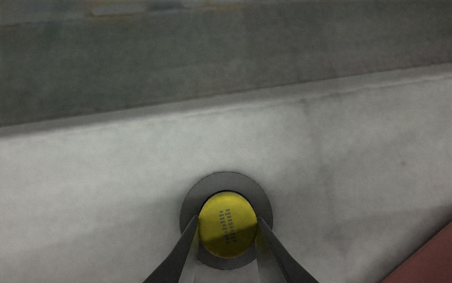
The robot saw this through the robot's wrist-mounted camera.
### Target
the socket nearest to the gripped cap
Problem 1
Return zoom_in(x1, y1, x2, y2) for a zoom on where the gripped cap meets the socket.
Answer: zoom_in(140, 160, 260, 280)
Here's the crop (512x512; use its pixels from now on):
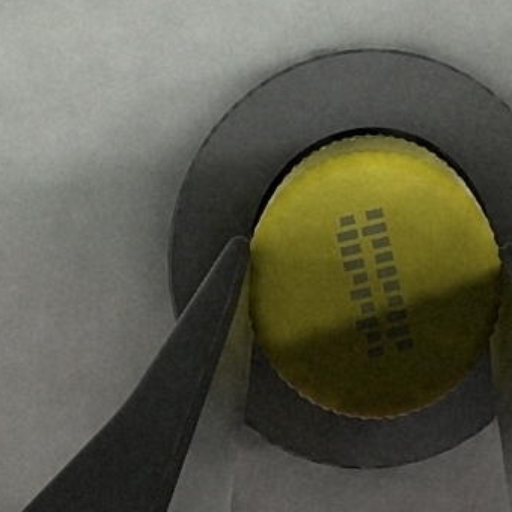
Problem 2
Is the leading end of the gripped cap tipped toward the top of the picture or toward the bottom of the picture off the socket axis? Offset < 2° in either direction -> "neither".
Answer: neither
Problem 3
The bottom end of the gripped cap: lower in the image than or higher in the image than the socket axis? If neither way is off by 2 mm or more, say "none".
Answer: none
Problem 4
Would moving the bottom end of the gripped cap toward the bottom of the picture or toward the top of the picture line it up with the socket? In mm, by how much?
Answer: 1 mm down
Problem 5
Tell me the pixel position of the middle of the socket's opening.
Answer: (372, 252)
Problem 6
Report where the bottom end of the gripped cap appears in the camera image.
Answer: (372, 250)
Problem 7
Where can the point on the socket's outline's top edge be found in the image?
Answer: (372, 126)
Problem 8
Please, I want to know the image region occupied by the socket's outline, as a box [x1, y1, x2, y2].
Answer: [249, 127, 492, 382]
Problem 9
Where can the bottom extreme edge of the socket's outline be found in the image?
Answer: (372, 383)
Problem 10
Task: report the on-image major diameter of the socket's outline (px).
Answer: 256
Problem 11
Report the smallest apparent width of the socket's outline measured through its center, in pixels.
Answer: 243
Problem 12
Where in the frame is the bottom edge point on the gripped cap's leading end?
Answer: (372, 371)
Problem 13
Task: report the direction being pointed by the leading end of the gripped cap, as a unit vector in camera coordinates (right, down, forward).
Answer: [0.00, 0.14, 0.99]
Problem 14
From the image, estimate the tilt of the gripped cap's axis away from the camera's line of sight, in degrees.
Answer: 11
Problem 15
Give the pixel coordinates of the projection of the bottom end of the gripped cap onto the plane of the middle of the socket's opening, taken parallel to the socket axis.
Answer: (371, 248)
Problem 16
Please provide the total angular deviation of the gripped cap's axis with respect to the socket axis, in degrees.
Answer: 5
